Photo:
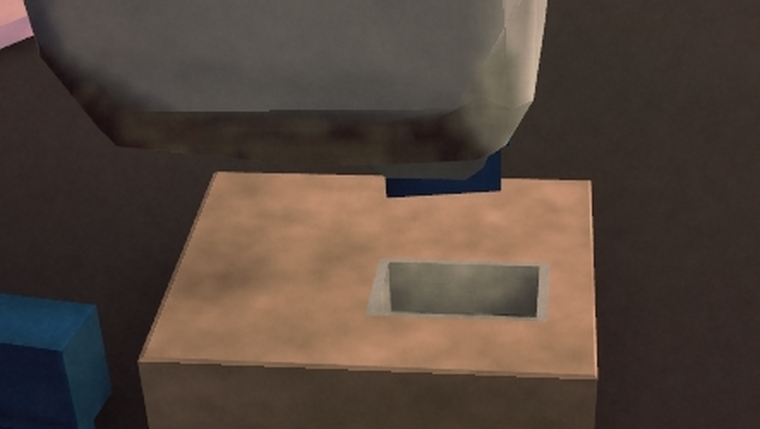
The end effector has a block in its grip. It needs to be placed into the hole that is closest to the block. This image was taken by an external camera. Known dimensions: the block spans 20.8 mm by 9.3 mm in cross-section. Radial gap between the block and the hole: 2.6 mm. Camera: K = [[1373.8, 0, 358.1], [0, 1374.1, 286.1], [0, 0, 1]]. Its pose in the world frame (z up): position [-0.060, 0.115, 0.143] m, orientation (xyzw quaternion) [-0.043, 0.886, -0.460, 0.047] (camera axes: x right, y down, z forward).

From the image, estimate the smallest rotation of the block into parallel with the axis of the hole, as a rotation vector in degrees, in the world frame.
[0, -1, 0]
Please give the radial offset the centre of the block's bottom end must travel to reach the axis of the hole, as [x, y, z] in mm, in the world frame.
[-2.4, -1.8, 0.0]
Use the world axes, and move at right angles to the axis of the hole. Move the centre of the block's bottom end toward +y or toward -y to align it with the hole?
-y
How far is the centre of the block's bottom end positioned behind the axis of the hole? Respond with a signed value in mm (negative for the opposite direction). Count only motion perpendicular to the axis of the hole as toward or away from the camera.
-1.7
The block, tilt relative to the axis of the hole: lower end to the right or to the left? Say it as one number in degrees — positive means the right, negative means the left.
+1
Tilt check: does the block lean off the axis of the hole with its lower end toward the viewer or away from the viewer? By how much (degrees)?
0°
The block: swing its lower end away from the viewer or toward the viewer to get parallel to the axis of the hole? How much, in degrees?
0°
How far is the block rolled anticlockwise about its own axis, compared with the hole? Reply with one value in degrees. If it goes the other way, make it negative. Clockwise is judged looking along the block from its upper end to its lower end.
+7
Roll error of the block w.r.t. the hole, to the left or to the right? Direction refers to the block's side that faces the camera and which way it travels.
right
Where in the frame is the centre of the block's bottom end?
(443, 184)
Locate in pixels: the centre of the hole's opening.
(459, 288)
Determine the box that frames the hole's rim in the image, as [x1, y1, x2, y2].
[376, 261, 539, 317]
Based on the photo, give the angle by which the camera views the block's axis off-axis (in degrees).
59
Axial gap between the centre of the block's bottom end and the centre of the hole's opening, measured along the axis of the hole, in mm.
21.1 mm
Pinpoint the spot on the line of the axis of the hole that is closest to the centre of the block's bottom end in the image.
(459, 178)
